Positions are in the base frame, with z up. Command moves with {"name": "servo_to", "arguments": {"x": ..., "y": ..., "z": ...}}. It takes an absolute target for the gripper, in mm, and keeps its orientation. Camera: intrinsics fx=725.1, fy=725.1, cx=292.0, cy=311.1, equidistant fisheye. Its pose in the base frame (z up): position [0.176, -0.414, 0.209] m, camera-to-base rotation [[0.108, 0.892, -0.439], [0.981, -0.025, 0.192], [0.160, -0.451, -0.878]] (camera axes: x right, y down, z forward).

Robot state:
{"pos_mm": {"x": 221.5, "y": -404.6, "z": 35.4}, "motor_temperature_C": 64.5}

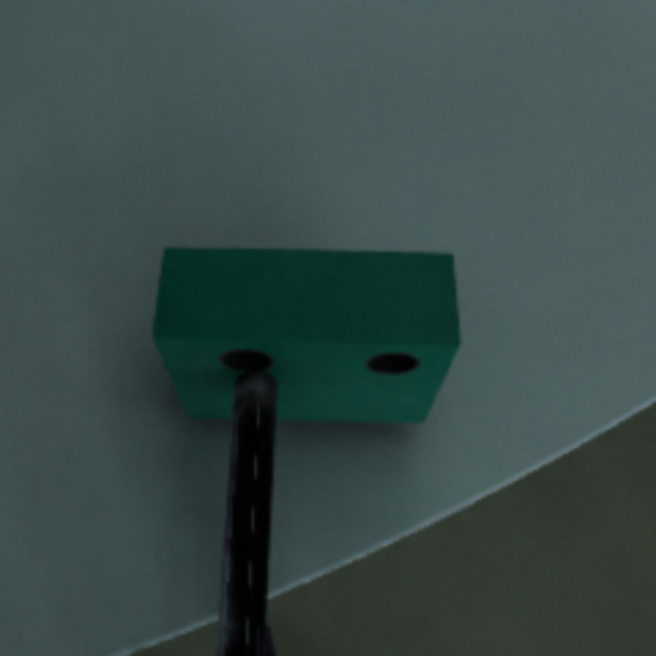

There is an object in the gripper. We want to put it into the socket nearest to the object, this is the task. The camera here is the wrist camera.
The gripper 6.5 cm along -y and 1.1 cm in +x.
{"name": "servo_to", "arguments": {"x": 232.5, "y": -469.6, "z": 35.4}}
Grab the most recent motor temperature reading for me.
64.5 C
